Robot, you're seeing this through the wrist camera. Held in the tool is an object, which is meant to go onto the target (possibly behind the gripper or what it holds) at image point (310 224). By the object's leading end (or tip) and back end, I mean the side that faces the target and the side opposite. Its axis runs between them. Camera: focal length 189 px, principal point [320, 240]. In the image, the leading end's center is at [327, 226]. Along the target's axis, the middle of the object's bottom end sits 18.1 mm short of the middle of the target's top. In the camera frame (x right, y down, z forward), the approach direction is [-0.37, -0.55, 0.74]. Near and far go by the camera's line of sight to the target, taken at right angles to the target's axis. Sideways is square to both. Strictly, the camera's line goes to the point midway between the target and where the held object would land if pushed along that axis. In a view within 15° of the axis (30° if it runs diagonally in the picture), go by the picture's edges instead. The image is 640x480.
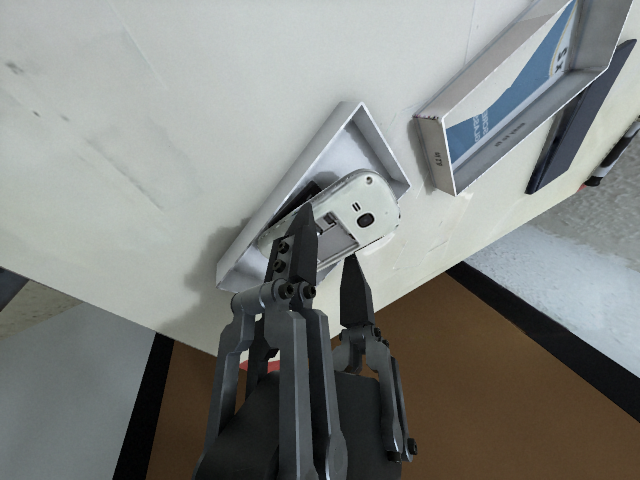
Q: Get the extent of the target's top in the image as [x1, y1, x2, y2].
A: [266, 181, 348, 257]
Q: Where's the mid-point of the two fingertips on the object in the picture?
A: [329, 229]
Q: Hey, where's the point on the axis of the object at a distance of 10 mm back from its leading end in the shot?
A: [329, 234]
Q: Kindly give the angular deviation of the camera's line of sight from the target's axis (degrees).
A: 36°
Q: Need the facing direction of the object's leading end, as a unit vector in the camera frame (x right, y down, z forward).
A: [-0.14, -0.69, 0.71]
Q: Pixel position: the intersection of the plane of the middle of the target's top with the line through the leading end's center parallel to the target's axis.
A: [318, 215]
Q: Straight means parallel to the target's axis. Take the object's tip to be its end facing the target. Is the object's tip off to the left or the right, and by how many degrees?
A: The right, 16°
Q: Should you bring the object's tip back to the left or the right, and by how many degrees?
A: The left, 16°
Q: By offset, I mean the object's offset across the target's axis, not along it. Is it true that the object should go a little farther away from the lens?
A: Yes
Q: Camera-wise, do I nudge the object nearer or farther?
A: farther
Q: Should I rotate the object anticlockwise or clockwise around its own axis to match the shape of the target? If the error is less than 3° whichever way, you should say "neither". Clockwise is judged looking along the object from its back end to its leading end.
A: neither
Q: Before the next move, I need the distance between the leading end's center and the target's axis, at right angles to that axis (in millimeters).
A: 10 mm
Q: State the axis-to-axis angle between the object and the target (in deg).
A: 16°
